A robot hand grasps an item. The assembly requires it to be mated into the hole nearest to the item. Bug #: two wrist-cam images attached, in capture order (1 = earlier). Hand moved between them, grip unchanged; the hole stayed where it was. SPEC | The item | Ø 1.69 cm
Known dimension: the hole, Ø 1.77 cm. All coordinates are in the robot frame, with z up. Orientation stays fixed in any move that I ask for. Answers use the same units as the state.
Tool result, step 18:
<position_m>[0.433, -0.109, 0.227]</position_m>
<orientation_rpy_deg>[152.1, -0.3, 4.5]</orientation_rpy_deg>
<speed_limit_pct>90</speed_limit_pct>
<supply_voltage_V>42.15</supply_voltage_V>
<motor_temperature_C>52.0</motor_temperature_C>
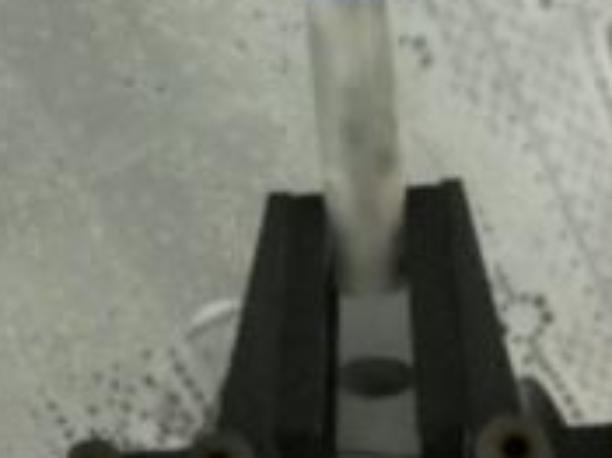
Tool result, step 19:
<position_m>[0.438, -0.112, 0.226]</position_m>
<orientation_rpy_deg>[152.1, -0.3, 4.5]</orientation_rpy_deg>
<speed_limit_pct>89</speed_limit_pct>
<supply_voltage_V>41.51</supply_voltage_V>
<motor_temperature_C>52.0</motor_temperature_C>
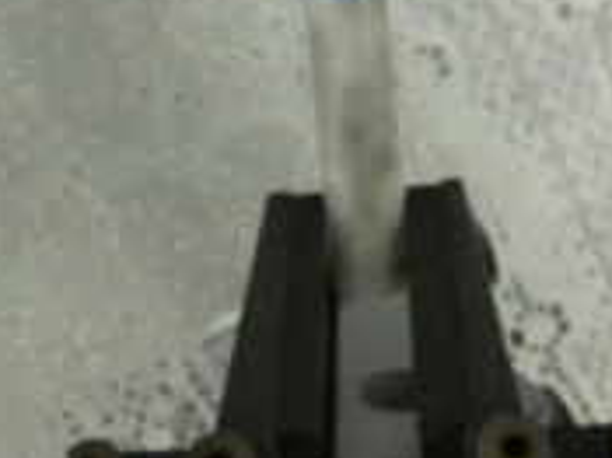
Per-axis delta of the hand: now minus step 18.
[0.005, -0.003, -0.001]
